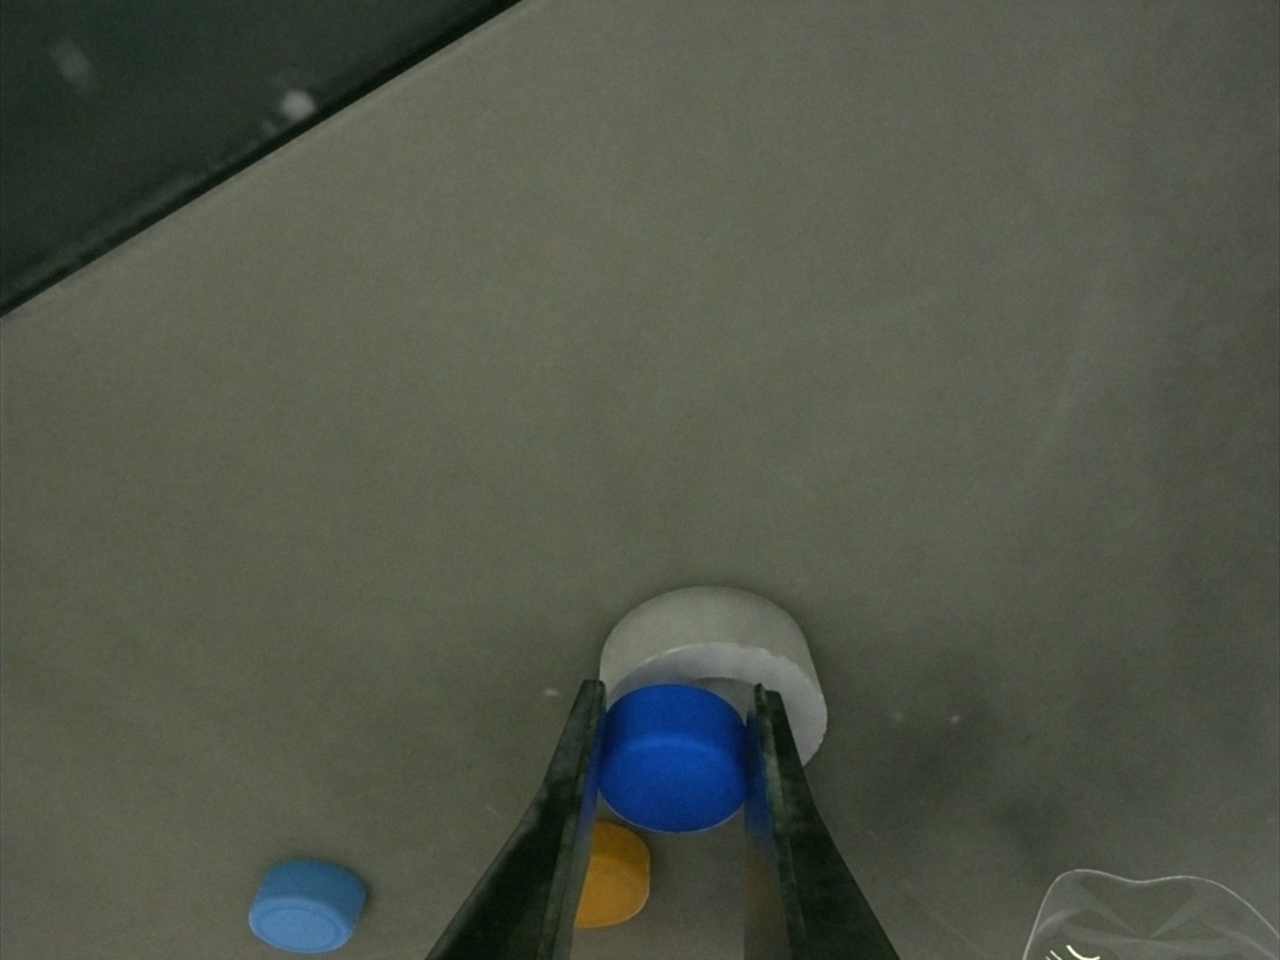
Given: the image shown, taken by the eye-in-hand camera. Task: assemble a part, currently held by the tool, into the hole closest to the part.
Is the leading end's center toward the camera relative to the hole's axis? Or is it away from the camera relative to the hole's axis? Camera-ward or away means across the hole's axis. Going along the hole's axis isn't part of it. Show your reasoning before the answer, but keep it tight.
Leading end at (673, 735), hole at (711, 730)
Gap along the axis ≈ 10.4 mm
Pushed straight in, it lands at (671, 697)
Its miss has a component of 35.5 px toward the camera
Scale that way ≈ 3.0 px/mm
Offset = 35.5 / 3.0 = 11.8 mm
Answer: Toward
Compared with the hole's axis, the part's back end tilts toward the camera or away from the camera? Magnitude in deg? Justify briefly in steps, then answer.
If it were straight, the part would be seen about 50° from end-on
It's seen about 51° from end-on
Its back end leans 51 - 50 = 1° away from the camera, so its leading end points toward the camera
Answer: Away, 1 degree
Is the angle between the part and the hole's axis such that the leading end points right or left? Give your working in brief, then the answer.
Leading end at (673, 735)
10 mm back along its center line: (672, 776)
If it were straight, that would be at (675, 775)
The difference has a component of 3.8 px left
At about 4.95 px/mm, that's 3.8 / 4.95 = 0.8 mm
Its back end leans asin(0.8 / 10) = 5° that way, so its leading end points right
Answer: Right
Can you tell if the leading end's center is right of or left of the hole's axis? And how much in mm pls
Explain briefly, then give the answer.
Leading end at (673, 735), hole at (711, 730)
Gap along the axis ≈ 10.4 mm
Pushed straight in, it lands at (671, 697)
Its miss has a component of 37.0 px left
Scale that way ≈ 4.31 px/mm
Offset = 37.0 / 4.31 = 8.6 mm
Answer: Left, 8.6 mm
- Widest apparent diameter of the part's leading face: 145 px
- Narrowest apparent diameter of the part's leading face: 97 px
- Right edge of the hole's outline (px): (785, 725)
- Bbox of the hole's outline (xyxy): [637, 676, 785, 778]
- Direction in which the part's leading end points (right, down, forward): [0.07, -0.50, 0.86]
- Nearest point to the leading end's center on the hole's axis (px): (716, 768)
